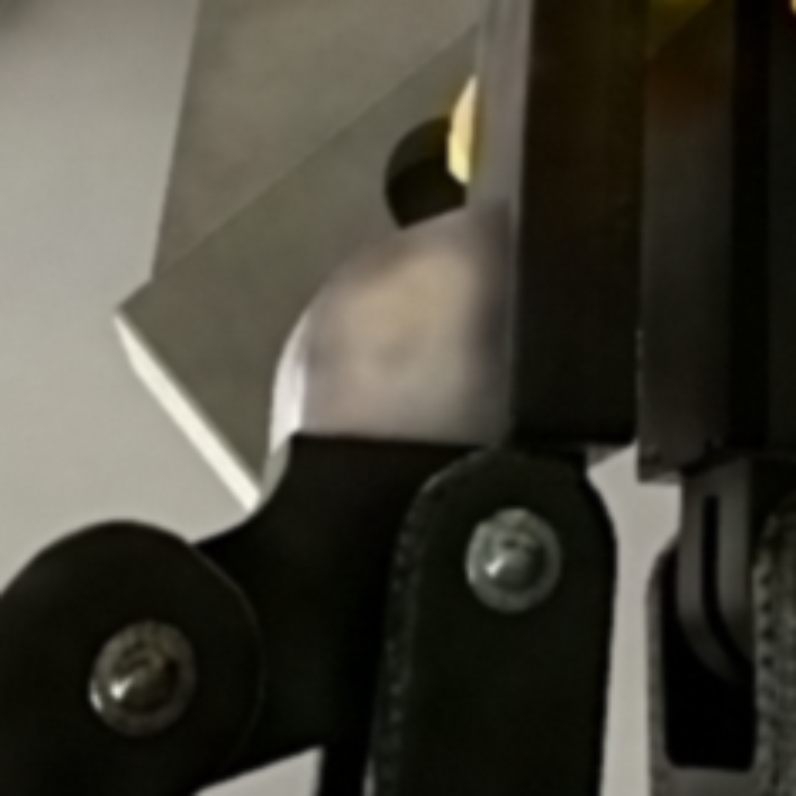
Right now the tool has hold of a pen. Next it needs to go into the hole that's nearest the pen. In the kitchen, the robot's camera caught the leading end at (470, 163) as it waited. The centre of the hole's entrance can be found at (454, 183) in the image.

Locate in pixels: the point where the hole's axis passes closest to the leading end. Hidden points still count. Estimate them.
(470, 134)

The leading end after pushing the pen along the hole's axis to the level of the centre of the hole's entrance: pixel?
(454, 209)

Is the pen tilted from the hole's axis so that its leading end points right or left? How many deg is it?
Unclear from this view: probably between 19 deg left and 15 deg right. I'd look again from closer, or from another side.

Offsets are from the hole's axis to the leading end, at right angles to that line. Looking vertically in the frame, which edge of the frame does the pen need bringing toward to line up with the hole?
The top edge

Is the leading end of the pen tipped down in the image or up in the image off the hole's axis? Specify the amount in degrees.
Unclear from this view: somewhere between 10 deg up and 24 deg down. I'd look again from closer, or from another side.
